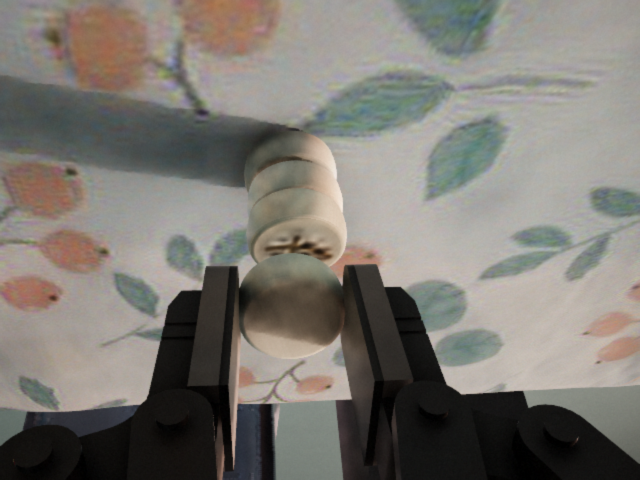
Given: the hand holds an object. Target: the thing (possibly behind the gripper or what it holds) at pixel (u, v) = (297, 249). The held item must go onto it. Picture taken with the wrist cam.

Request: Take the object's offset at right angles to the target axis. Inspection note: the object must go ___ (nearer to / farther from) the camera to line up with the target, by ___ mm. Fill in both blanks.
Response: Nearer to, 1.9 mm
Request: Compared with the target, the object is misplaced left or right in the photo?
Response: Left
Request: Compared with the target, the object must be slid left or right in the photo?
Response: Right
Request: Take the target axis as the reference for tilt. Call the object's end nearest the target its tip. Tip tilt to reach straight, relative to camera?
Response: 19° toward the camera.
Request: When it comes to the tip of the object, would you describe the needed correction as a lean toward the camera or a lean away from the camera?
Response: Toward
